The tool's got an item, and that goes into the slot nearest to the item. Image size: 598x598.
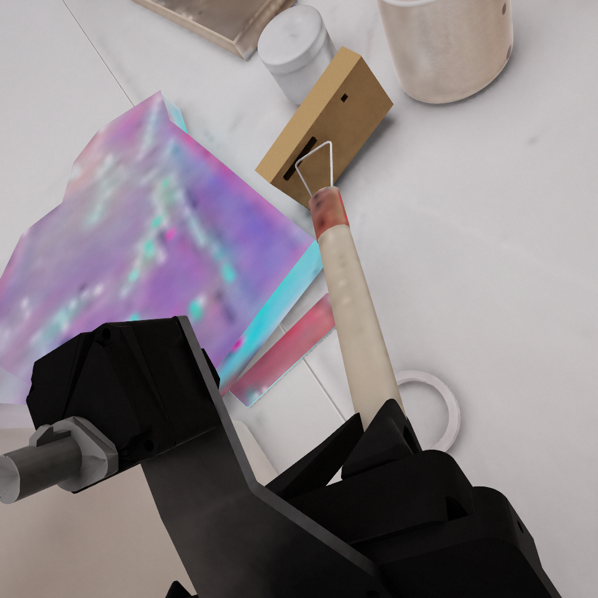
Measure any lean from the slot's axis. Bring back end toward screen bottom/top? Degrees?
Toward screen top, 21°

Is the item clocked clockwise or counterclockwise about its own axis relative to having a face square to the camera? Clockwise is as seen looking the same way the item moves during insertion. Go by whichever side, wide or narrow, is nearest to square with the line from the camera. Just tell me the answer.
Counterclockwise

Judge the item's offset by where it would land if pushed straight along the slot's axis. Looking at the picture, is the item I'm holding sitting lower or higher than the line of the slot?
higher

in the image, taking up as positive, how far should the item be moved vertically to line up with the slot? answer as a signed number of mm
-9.7 mm

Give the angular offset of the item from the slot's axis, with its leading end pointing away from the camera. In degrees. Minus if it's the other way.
20

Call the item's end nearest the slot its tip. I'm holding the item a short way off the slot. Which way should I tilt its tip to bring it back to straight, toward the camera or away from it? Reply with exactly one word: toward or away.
toward

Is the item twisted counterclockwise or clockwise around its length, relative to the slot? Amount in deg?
Clockwise, 7°

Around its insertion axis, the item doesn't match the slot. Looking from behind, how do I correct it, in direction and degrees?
Counter-clockwise by 7°

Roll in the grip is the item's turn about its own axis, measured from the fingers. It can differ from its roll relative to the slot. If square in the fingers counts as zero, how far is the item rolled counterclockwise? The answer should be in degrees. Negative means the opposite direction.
-2

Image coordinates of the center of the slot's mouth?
[299, 159]

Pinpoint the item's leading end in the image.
[312, 151]

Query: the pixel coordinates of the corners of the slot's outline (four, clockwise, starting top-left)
[312, 135], [317, 140], [287, 181], [282, 177]

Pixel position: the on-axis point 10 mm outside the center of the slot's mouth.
[308, 165]

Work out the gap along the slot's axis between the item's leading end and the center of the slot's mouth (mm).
6.2 mm

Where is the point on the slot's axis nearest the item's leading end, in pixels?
[304, 162]

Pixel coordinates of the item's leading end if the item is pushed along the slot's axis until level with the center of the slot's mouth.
[307, 147]
